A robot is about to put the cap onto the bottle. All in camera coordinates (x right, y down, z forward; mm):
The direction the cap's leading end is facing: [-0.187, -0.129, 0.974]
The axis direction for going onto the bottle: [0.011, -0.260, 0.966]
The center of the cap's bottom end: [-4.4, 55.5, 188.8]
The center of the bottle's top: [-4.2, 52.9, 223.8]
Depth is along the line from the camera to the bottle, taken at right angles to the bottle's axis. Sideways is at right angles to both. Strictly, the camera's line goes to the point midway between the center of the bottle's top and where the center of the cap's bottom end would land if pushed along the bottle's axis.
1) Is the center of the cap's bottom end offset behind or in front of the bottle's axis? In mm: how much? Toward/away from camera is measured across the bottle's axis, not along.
6.6 mm in front
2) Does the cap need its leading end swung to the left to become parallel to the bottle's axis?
No
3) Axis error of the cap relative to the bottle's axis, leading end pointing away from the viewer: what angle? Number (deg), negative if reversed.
8
